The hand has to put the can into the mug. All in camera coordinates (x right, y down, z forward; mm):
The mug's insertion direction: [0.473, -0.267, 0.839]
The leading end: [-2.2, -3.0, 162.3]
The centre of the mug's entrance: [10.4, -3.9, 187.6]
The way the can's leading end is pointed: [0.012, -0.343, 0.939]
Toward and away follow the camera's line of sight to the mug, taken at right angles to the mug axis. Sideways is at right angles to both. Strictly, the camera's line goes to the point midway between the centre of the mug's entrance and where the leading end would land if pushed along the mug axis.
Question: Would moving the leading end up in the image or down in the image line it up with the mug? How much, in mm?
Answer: Down, 5 mm
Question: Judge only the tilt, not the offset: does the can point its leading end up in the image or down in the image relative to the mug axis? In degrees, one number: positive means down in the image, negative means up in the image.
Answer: -17
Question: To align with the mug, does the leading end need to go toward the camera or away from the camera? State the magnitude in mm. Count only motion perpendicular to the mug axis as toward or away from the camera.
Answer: Away, 4 mm
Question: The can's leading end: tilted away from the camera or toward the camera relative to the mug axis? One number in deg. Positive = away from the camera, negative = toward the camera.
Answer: 22
